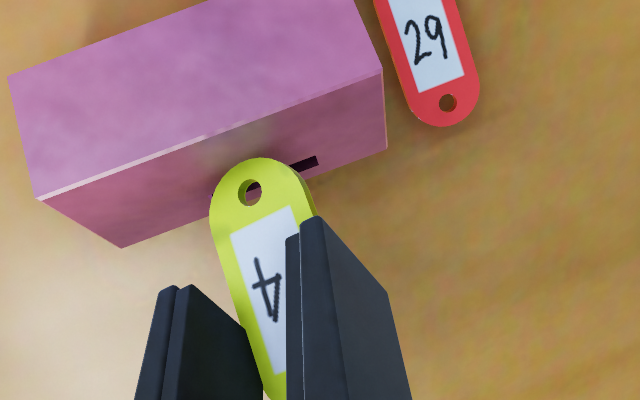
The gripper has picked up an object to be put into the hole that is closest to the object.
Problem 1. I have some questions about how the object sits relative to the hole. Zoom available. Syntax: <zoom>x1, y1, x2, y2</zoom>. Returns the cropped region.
<zoom>20, 20, 320, 320</zoom>
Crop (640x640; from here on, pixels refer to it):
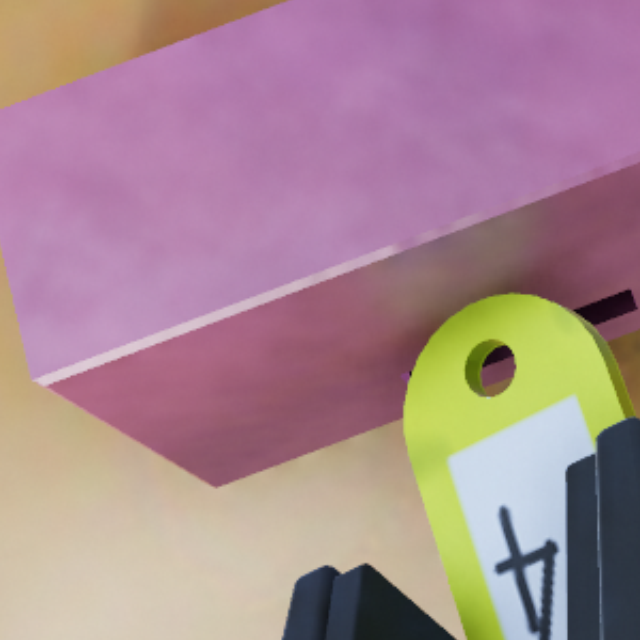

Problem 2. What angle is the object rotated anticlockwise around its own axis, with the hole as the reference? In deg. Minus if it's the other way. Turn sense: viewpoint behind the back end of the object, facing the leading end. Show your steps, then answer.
Across its leading end, its midline runs from (430, 332) to (524, 282)
Matched to the hole, that would run from (422, 328) to (530, 288)
So it's rolled about 19° anticlockwise
Answer: 19

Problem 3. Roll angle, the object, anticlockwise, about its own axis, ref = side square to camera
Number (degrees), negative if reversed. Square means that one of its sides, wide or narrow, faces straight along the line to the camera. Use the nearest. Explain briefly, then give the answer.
Across its leading end, its midline runs from (430, 332) to (524, 282)
Square to the camera, that would run from (421, 326) to (531, 290)
So it's rolled about 25° anticlockwise
Answer: 25

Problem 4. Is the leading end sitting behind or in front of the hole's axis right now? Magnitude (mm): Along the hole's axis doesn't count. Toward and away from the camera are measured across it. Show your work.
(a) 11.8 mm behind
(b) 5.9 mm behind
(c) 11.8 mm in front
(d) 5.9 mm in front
Leading end at (476, 308), hole at (520, 341)
Gap along the axis ≈ 0.1 mm
Pushed straight in, it lands at (476, 307)
Its miss has a component of 46.6 px toward the viewer
Scale that way ≈ 3.96 px/mm
Offset = 46.6 / 3.96 = 11.8 mm
Answer: c

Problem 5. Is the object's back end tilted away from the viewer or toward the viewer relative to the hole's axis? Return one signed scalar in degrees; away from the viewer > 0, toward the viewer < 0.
2
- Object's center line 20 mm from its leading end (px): (544, 508)
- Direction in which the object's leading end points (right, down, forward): [-0.33, -0.90, 0.29]
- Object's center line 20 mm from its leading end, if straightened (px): (544, 506)
